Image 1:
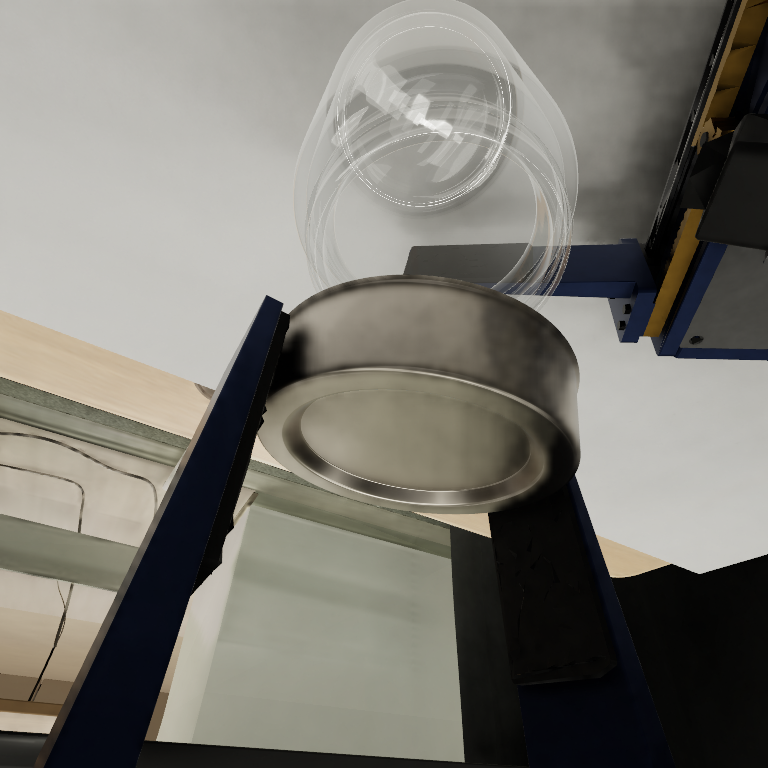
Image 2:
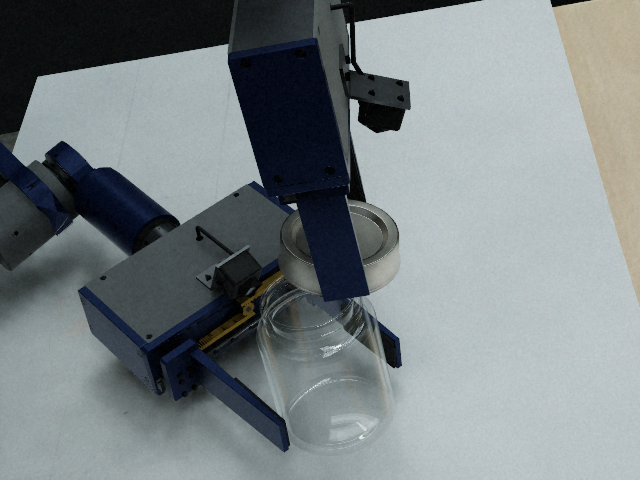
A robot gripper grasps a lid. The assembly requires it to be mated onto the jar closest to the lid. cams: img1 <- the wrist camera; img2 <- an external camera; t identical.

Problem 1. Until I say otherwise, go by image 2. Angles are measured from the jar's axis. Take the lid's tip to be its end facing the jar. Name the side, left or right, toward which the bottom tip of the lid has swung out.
left

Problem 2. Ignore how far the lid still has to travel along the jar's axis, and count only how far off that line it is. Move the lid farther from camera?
No

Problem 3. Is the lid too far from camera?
Yes

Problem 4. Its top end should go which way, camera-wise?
Away from the camera.

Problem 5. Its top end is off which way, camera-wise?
Toward the camera.

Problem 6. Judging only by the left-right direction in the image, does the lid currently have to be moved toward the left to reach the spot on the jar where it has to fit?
Yes
